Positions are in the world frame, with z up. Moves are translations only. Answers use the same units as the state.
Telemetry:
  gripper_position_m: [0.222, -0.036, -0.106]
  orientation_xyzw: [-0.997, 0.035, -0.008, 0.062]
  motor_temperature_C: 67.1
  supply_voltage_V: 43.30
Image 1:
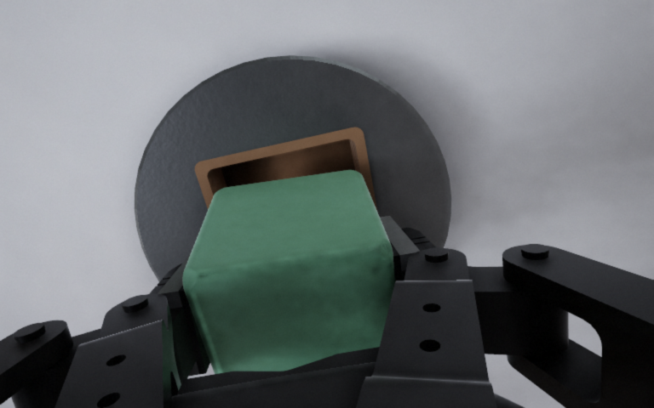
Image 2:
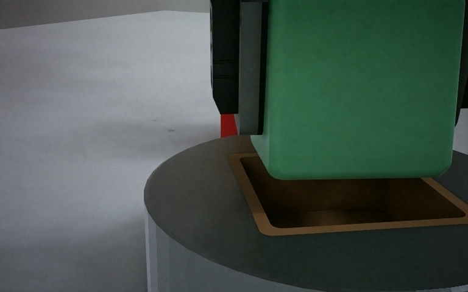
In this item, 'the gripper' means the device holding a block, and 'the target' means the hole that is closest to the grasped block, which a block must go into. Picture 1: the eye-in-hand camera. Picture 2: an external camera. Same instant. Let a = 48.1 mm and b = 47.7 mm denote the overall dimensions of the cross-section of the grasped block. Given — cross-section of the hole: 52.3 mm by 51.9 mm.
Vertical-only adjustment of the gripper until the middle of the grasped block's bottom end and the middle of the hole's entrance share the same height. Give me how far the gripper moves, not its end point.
[0.000, 0.000, -0.006]
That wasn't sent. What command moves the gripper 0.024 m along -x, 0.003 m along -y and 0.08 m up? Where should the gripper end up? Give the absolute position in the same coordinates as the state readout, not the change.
[0.198, -0.039, -0.026]
